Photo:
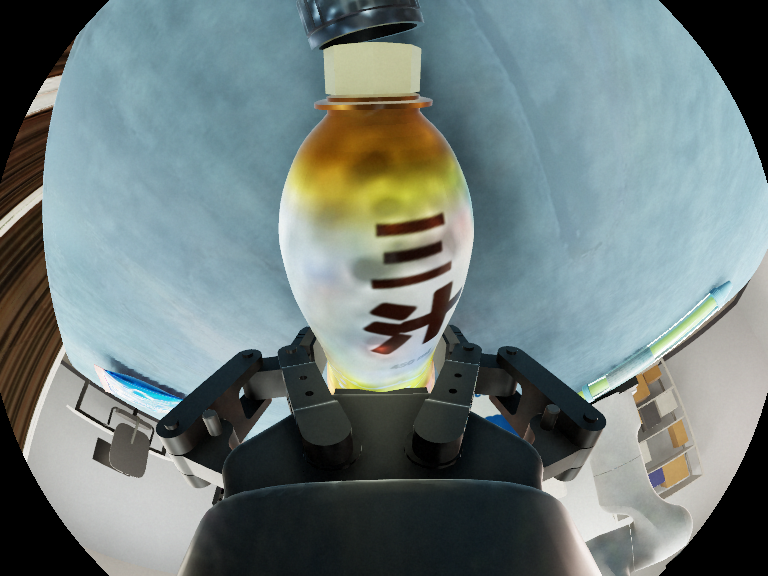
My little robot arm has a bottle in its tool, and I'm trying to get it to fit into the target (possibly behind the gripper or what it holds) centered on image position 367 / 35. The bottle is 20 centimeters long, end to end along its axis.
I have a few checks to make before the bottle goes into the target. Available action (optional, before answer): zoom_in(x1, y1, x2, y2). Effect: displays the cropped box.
zoom_in(270, 0, 640, 370)
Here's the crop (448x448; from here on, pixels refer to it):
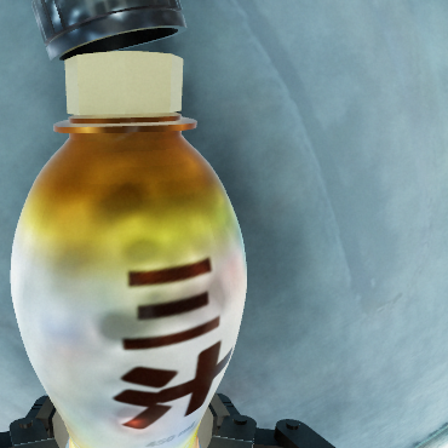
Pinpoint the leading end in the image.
[124, 56]
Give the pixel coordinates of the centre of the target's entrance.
[118, 42]
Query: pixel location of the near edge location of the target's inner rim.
[115, 34]
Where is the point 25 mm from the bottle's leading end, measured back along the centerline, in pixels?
[125, 158]
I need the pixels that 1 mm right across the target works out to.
4.6
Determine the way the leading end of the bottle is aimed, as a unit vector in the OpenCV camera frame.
[0.00, -0.71, -0.70]
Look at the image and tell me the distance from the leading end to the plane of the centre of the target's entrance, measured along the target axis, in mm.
4
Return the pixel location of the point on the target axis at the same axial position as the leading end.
[122, 57]
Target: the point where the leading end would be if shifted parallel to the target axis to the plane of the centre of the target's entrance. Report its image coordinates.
[119, 41]
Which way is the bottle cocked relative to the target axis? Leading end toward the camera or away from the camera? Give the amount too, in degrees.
1 deg away
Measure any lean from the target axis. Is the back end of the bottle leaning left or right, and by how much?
Left, 14°
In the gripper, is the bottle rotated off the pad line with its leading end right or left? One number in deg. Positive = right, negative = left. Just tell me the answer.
-1
